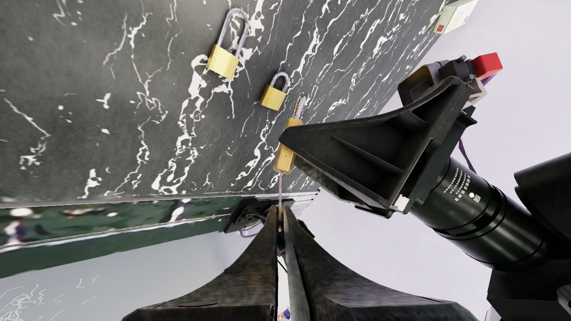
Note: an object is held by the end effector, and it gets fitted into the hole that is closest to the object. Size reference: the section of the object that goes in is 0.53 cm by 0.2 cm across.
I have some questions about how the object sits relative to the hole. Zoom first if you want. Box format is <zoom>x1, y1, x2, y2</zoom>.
<zoom>240, 140, 340, 240</zoom>
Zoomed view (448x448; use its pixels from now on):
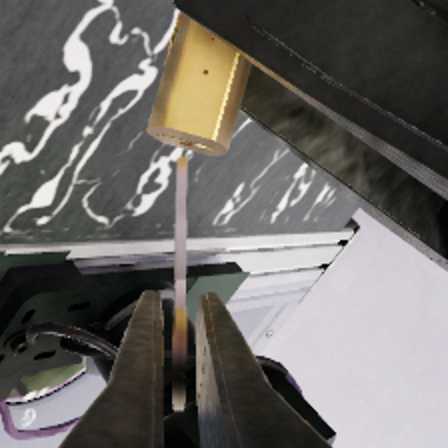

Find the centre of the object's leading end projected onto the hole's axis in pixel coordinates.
(182, 159)

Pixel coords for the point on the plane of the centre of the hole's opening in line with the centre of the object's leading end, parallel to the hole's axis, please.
(186, 141)

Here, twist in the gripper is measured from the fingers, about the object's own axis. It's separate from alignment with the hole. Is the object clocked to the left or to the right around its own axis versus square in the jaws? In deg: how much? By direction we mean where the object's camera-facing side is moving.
Unclear from this view: somewhere between 22° left and 9° right. A closer look or another angle would help.

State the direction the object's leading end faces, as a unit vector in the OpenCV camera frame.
[0.01, -0.99, 0.17]

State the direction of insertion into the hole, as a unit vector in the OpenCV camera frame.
[0.27, -0.96, 0.12]

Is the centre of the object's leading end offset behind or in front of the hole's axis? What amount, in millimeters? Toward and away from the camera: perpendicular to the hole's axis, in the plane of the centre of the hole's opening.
Unclear from this view: somewhere between 32.0 mm in front and 3.0 mm in front. A closer look or another angle would help.

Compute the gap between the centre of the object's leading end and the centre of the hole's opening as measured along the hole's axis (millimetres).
2.9

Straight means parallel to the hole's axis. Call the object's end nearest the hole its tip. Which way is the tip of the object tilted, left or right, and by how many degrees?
Left, 15 degrees

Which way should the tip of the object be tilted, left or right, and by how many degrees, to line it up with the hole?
Right, 15 degrees

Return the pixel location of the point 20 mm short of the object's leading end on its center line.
(180, 274)

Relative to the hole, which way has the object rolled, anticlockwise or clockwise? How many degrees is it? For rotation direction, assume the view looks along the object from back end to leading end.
Hard to tell from this view: probably between 4° clockwise and 27° anticlockwise. I'd look again from closer, or from another side.

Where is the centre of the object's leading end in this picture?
(182, 157)
